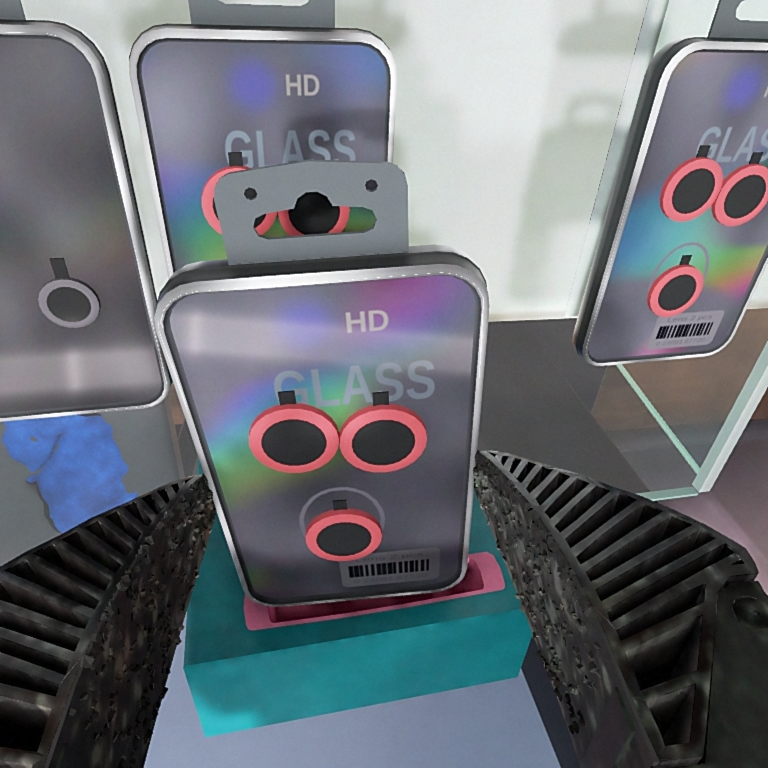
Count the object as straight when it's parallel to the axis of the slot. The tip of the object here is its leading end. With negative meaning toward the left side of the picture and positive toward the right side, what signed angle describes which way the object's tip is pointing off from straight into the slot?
+4.4°

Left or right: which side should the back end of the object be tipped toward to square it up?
Right

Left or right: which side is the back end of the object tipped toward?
Left

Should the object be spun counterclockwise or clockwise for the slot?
Counterclockwise

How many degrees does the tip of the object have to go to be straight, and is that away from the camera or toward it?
2.2°, toward the camera

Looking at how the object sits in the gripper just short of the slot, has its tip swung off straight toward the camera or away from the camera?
Its tip has swung 2.2° away from the camera.

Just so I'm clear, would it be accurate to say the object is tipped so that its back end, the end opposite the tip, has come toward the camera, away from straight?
Yes

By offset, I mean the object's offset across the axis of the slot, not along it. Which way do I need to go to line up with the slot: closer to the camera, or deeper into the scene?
Deeper into the scene.

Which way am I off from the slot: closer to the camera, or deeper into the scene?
Closer to the camera.

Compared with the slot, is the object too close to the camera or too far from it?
Too close

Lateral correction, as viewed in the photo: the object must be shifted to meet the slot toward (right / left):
Right

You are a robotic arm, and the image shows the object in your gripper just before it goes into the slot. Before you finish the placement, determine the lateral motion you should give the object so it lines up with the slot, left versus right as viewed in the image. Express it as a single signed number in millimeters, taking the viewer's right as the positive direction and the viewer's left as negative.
+5.2 mm

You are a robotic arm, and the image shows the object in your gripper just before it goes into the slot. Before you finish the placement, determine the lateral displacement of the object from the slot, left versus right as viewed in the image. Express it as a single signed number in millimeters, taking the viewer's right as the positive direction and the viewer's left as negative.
-5.2 mm
